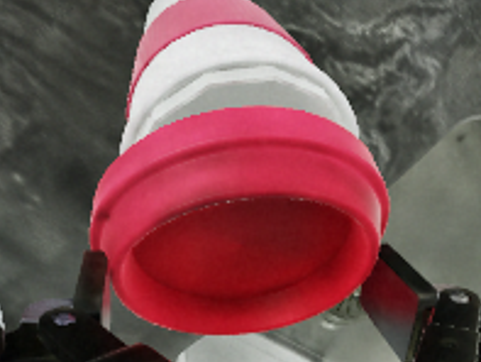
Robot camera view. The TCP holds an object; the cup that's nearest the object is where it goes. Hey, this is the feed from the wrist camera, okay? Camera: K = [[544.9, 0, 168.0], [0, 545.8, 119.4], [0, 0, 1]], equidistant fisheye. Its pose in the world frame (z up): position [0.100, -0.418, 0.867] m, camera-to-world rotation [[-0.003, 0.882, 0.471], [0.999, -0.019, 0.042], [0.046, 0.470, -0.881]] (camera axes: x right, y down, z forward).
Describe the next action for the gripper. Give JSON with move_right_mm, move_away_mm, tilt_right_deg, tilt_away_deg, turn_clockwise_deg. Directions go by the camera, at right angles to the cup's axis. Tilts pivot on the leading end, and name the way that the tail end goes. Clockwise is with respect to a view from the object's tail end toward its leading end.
{"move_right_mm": 5.6, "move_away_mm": 4.9, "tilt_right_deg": 5, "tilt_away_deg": -13, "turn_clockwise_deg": 0}
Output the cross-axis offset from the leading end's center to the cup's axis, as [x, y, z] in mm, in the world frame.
[3.1, 6.7, 0.0]
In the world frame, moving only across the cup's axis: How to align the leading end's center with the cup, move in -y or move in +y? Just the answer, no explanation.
+y
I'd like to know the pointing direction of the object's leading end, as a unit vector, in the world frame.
[-0.24, 0.02, -0.97]
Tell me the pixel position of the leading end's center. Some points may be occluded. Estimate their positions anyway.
(238, 215)
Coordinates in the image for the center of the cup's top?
(247, 183)
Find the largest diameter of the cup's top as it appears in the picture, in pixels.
228
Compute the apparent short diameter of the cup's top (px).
184
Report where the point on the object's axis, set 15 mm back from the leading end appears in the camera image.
(244, 255)
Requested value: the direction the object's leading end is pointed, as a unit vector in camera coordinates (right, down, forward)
[-0.03, -0.67, 0.74]
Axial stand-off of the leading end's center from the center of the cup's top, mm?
21.7 mm
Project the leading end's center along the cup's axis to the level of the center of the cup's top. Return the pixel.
(229, 176)
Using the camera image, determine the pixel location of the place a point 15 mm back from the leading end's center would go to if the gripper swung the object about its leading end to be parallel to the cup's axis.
(246, 247)
